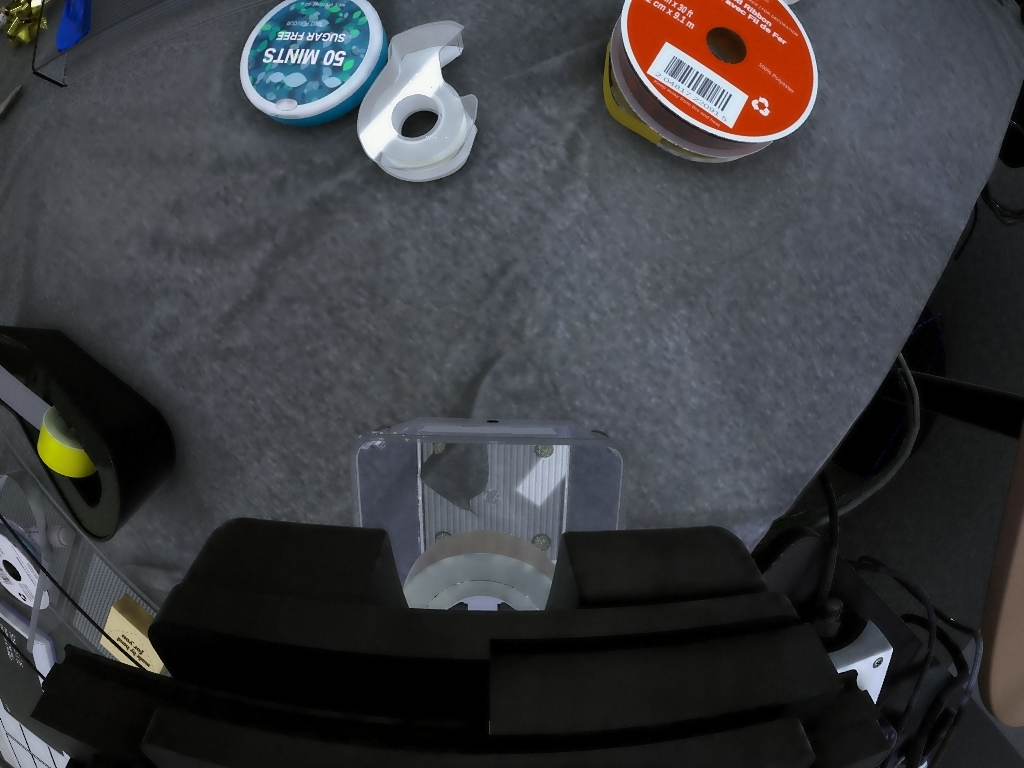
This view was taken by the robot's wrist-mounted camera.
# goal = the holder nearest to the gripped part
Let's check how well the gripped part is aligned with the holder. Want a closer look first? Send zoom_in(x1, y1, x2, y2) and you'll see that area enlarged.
zoom_in(250, 278, 740, 768)
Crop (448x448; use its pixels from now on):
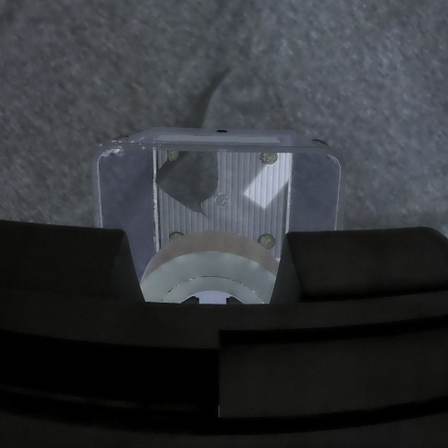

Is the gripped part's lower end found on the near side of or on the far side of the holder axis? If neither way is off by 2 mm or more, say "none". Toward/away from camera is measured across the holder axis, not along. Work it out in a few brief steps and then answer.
Leading end at (214, 296), holder at (217, 263)
Gap along the axis ≈ 24.7 mm
Pushed straight in, it lands at (216, 264)
Its miss has a component of 1.1 px to the far side
Scale that way ≈ 2.1 px/mm
Offset = 1.1 / 2.1 = 0.5 mm
=> none

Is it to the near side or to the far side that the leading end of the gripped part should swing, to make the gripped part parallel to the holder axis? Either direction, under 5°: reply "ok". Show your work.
If it were straight, the gripped part would be seen about 33° from end-on
It's seen about 30° from end-on
Its back end leans 33 - 30 = 3° to the near side, so its leading end points to the far side
=> ok

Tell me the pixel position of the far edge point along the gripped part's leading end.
(210, 354)

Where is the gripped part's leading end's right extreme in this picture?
(288, 300)

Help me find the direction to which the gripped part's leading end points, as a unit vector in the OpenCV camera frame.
[-0.01, -0.10, 0.99]
